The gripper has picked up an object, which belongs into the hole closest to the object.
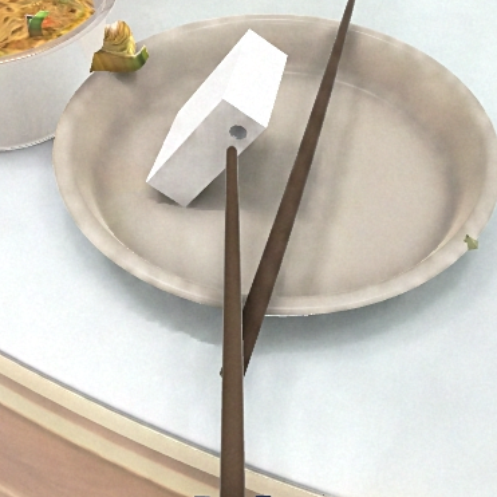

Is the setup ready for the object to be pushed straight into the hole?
Not yet. Swing the object's rear end 14 degrees to the left and 4 degrees nearer to the camera, pivoting on its leading end. Shift the object 3 mm further from the camera. Then slide it straight in.
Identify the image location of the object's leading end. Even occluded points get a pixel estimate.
(231,147)
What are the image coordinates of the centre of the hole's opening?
(238,132)
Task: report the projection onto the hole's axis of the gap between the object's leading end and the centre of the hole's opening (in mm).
13 mm
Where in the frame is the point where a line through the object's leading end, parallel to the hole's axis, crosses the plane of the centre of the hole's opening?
(239,126)
